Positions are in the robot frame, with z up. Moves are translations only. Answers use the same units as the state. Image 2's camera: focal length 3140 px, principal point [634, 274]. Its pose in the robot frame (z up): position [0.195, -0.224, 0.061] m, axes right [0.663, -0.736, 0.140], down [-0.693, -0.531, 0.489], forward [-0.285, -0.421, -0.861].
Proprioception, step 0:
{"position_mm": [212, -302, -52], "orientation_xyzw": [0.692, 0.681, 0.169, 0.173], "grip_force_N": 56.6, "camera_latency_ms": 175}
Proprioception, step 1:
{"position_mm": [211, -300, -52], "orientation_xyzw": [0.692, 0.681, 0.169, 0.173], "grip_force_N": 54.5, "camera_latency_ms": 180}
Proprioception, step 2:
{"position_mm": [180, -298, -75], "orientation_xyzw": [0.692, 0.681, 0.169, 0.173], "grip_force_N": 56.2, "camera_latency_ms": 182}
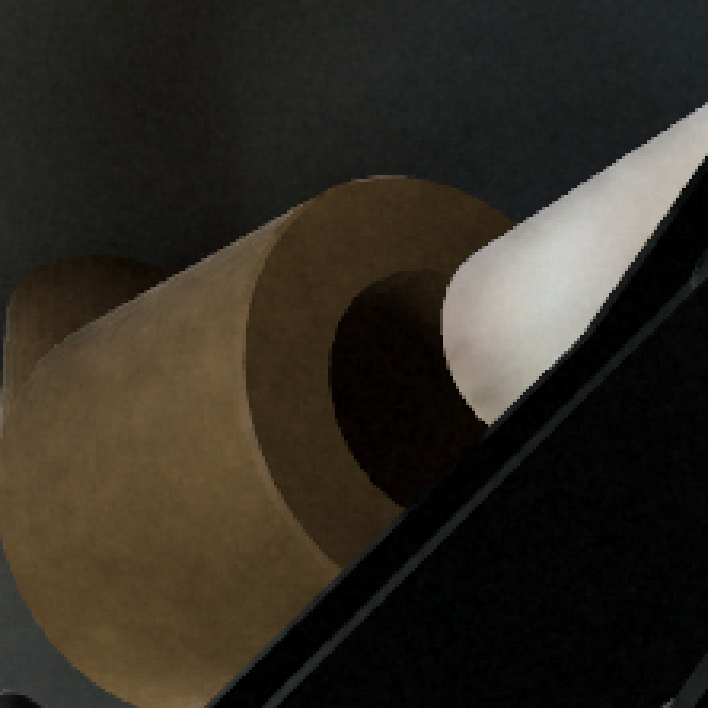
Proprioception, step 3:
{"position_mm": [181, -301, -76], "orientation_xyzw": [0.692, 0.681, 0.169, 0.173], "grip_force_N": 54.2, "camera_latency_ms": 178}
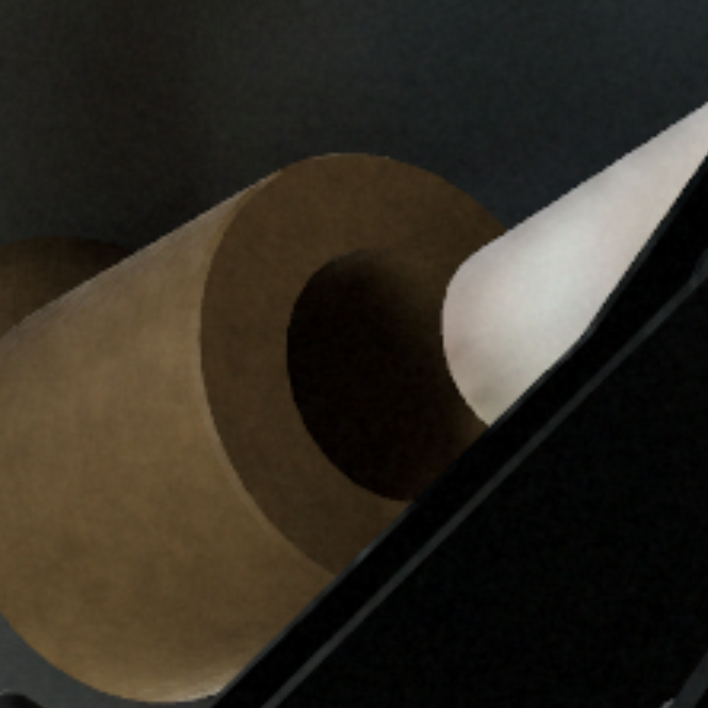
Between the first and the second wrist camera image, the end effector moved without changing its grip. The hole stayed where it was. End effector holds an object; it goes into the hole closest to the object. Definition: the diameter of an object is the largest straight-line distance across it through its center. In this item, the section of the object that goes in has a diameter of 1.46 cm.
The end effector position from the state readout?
[181, -301, -76]
